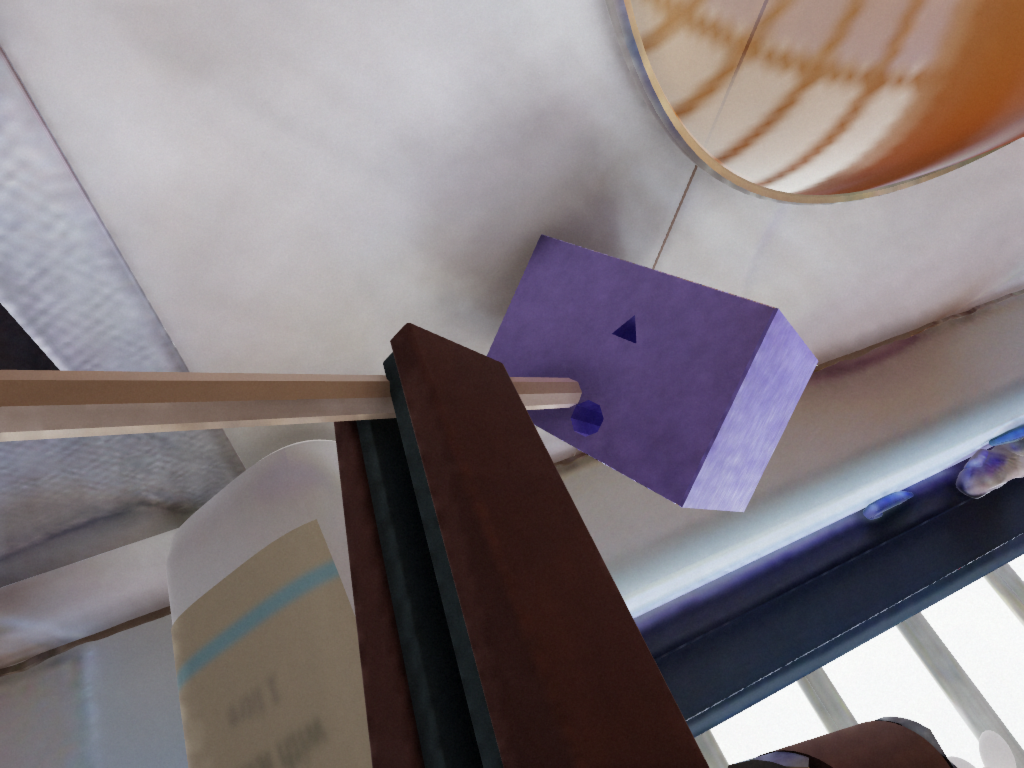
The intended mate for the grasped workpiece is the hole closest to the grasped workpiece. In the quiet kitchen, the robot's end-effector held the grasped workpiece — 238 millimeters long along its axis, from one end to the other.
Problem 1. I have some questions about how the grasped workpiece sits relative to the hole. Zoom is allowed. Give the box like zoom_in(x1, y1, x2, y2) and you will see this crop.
zoom_in(520, 320, 680, 480)
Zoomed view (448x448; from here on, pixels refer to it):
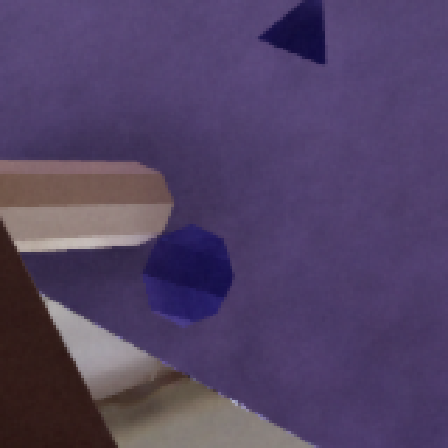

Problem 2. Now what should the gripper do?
Tilt the grasped workpiece's rear end 10° toward the top of the picture and 5° further from the camera, pivoting on its leading end. Move the grasped workpiece 4 mm toward the bottom of the picture. Then push it straight in.
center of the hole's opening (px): (187, 275)
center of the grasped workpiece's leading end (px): (135, 203)
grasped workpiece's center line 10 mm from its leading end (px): (76, 204)
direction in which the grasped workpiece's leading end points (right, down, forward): [0.53, 0.00, 0.85]
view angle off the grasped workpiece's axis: 27°
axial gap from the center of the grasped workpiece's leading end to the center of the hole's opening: 12 mm
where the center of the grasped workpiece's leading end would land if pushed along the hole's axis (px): (200, 226)
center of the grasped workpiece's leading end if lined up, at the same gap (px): (121, 255)
